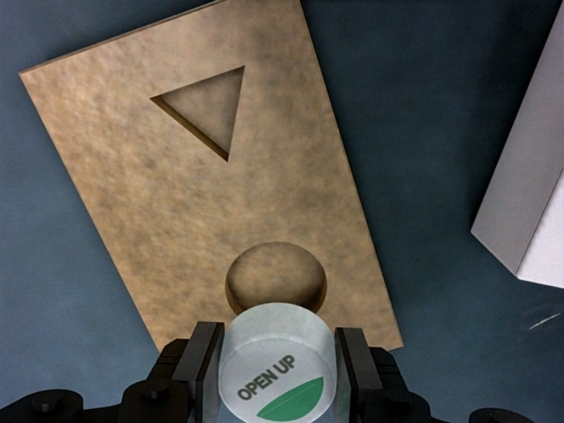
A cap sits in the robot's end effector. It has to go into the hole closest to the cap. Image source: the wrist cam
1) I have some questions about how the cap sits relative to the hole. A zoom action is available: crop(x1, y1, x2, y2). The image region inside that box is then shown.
crop(190, 170, 430, 410)
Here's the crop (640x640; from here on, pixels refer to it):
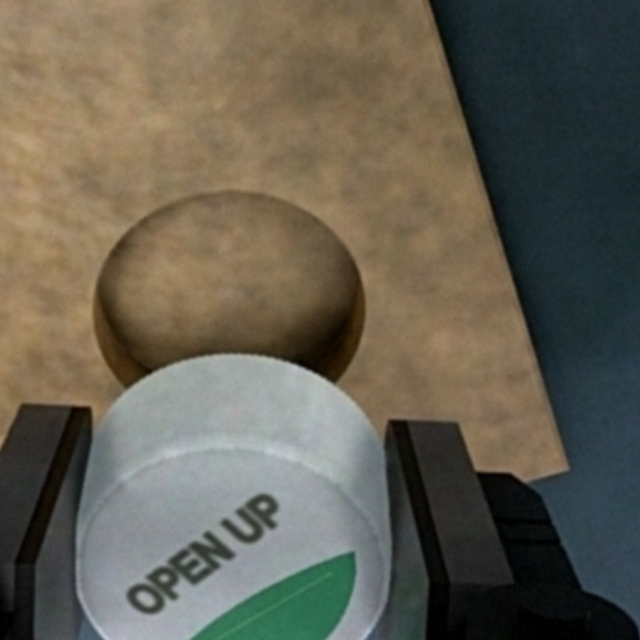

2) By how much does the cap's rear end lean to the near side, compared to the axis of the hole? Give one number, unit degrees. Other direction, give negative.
-0.9

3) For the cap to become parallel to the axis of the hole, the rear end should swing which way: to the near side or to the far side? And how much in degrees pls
0.9° to the near side

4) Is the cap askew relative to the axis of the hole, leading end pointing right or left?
right

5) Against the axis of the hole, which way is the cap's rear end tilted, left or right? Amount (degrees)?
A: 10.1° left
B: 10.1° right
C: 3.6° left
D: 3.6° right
C

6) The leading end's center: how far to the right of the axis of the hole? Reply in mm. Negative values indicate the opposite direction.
0

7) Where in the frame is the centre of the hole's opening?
(229, 313)

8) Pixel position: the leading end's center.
(237, 482)

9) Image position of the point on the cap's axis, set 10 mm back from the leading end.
(232, 547)

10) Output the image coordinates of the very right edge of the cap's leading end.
(389, 483)

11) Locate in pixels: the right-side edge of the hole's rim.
(365, 309)

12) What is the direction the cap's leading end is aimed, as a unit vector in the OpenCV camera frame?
[0.04, -0.40, 0.92]

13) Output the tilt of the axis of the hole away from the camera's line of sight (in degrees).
30.2

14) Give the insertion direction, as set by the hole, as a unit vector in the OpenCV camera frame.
[-0.03, -0.39, 0.92]

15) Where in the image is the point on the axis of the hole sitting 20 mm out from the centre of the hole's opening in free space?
(232, 406)

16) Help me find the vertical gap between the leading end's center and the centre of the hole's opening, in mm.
33

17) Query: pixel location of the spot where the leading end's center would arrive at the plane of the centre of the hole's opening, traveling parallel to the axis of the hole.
(231, 317)

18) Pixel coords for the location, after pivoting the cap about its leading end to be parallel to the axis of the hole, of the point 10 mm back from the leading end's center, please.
(239, 546)

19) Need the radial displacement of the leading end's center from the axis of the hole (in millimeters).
1
